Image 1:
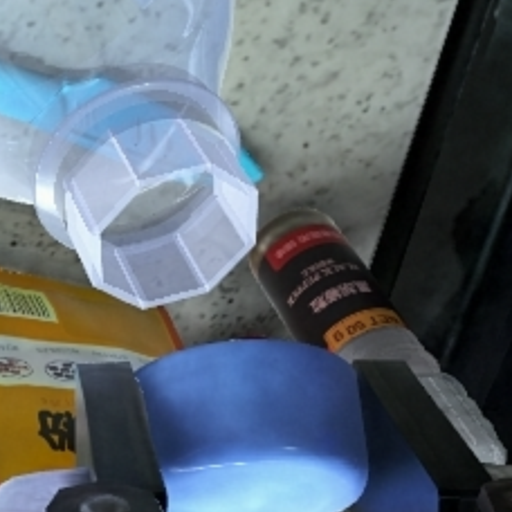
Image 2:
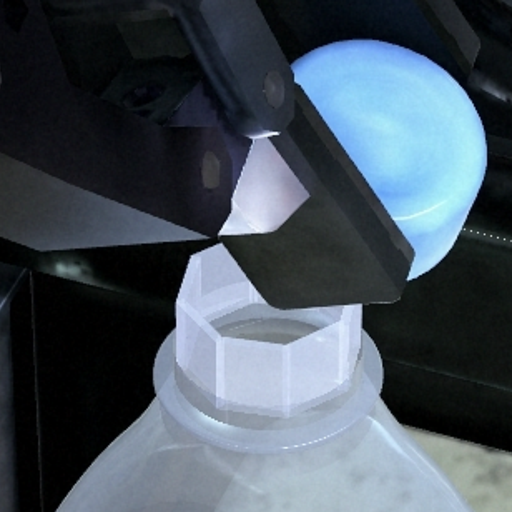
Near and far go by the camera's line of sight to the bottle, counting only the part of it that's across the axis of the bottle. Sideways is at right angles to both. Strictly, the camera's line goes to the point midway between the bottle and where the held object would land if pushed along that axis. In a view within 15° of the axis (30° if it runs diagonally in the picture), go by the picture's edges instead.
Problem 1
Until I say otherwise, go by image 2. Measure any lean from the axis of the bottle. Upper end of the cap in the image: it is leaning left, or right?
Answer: right
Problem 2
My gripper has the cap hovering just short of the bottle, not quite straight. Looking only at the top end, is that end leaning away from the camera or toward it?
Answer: Toward the camera.
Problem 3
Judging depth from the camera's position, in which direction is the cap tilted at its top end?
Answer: Toward the camera's position
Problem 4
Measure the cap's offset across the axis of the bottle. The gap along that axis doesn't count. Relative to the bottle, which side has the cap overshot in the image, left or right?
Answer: Right
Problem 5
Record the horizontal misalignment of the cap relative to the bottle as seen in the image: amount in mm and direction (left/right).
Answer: 11.6 mm right
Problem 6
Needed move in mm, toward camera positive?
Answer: -0.9 mm
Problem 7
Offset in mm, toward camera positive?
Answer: 0.9 mm
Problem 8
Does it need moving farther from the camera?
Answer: Yes.
